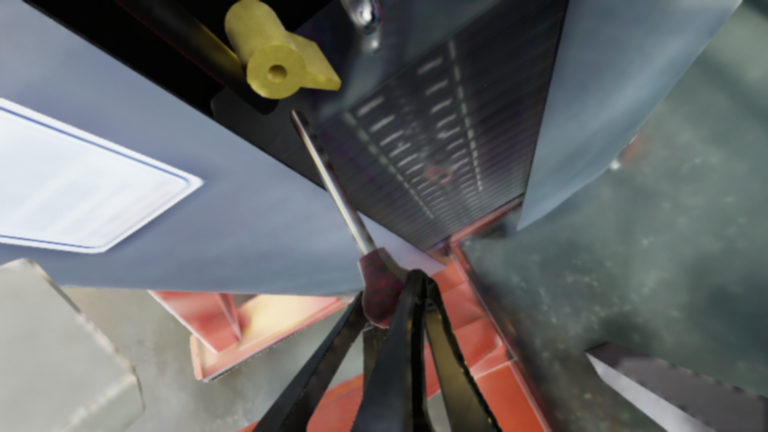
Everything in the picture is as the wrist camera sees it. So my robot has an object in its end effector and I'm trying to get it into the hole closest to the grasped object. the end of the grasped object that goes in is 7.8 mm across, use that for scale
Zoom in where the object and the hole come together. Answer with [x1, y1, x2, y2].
[230, 40, 370, 180]
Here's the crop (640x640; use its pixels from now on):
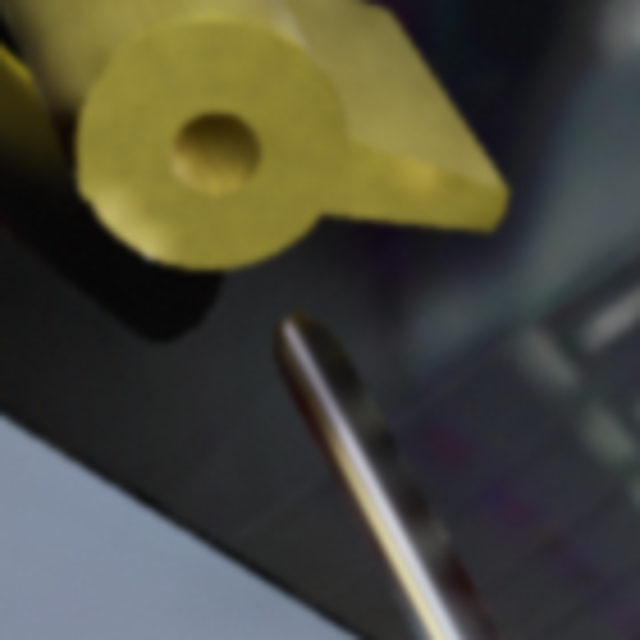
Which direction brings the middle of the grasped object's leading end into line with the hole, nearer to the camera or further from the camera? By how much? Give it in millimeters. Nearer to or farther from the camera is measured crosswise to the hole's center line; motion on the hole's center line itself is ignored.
nearer, 0.9 mm
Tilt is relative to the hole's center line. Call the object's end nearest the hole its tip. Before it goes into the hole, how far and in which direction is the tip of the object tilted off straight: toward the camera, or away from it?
8° toward the camera
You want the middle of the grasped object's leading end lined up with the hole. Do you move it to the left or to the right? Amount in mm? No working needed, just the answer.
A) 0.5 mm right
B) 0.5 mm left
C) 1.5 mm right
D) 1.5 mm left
C
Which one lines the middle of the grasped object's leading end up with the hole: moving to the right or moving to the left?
right
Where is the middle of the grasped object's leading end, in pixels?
(292, 325)
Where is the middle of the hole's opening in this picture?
(216, 154)
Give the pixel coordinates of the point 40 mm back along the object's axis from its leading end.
(436, 593)
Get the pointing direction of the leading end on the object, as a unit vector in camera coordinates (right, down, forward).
[-0.48, -0.83, 0.28]
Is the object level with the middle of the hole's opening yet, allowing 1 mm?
no
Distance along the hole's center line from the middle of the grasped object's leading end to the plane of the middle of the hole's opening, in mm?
31.6 mm
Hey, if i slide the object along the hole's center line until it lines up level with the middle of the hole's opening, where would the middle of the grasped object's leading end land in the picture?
(208, 165)
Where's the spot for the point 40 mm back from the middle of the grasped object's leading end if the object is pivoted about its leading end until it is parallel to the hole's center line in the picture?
(420, 569)
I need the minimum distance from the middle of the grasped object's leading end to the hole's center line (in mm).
1.8 mm
